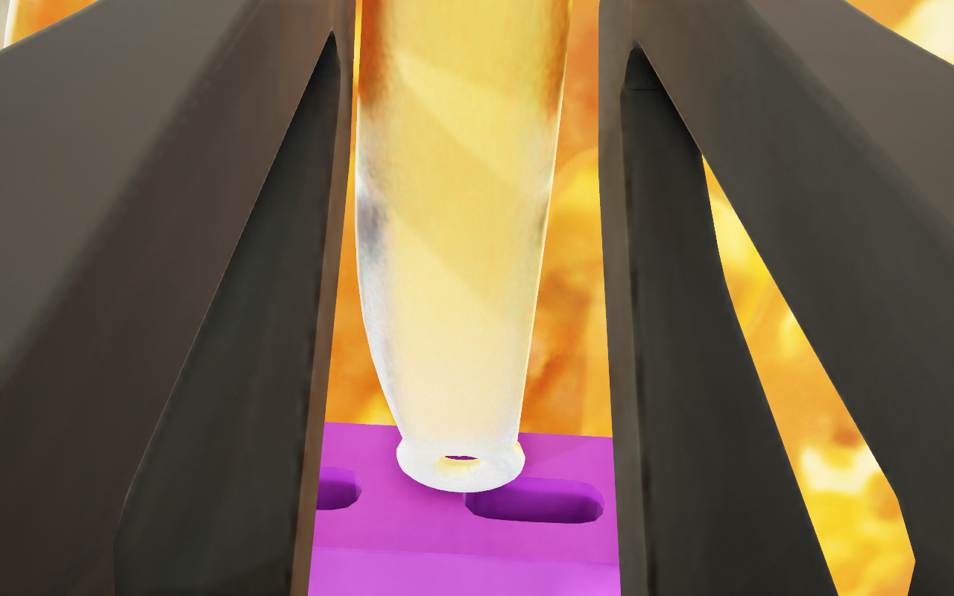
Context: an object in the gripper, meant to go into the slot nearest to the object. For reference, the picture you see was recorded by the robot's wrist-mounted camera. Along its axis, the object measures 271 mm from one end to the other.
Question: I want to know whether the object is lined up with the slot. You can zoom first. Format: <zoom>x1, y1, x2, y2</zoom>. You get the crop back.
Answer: <zoom>260, 66, 790, 596</zoom>
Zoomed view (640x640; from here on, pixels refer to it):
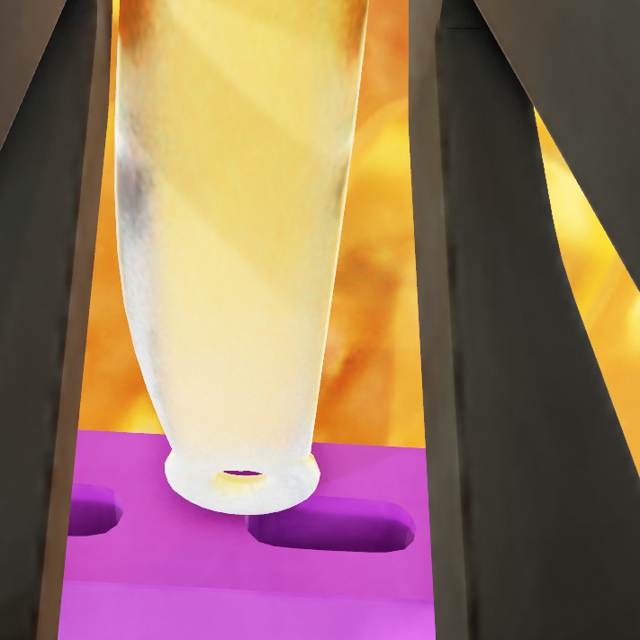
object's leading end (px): (241, 506)
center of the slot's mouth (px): (330, 522)
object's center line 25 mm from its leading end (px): (243, 421)
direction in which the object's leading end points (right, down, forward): [-0.02, 0.63, 0.77]
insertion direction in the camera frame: [-0.04, 0.77, 0.63]
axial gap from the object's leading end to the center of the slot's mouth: 3.2 mm
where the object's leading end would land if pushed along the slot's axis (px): (241, 519)
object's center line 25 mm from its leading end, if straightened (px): (246, 390)

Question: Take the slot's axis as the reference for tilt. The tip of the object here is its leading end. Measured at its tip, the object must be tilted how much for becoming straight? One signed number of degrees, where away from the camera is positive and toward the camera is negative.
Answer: -12°

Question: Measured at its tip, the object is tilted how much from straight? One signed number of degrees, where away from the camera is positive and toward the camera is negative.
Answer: +12°
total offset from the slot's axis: 13.8 mm
